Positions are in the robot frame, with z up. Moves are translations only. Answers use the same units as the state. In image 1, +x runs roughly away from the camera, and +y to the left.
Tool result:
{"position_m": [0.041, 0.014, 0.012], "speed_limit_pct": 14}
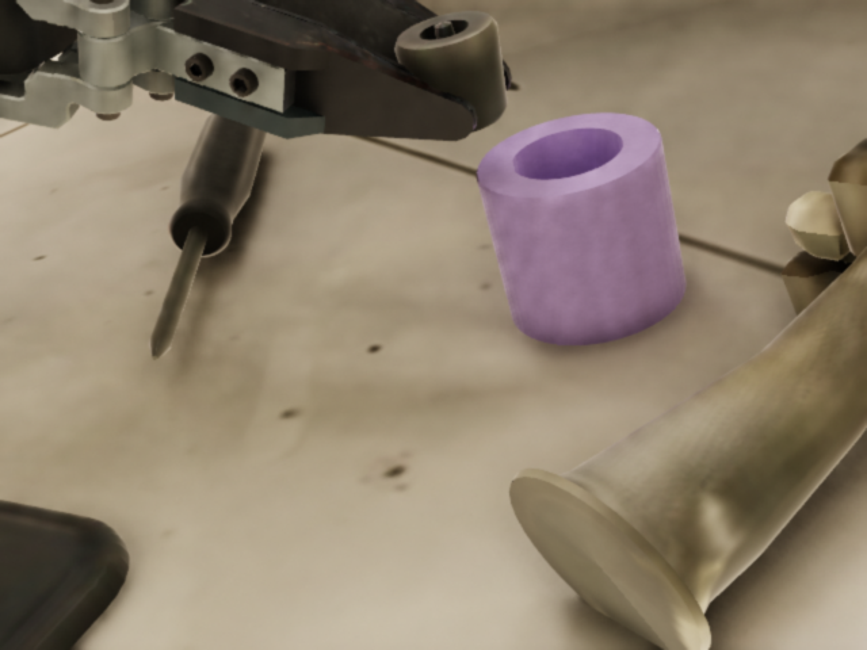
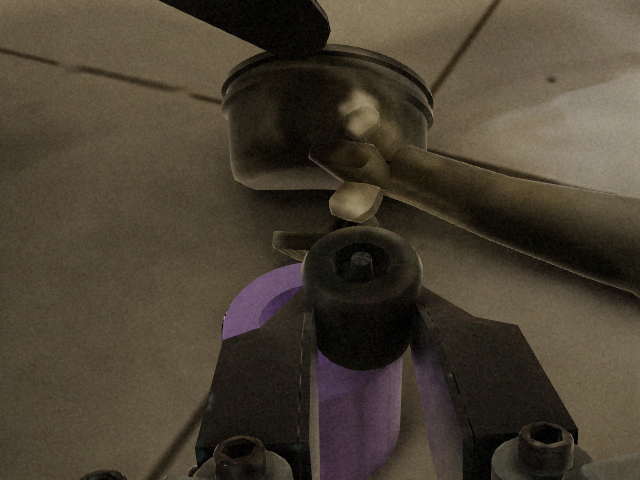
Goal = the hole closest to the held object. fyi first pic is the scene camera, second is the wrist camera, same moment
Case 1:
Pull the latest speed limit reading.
14%

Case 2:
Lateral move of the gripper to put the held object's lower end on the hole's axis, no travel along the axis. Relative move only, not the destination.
[0.001, -0.018, 0.000]
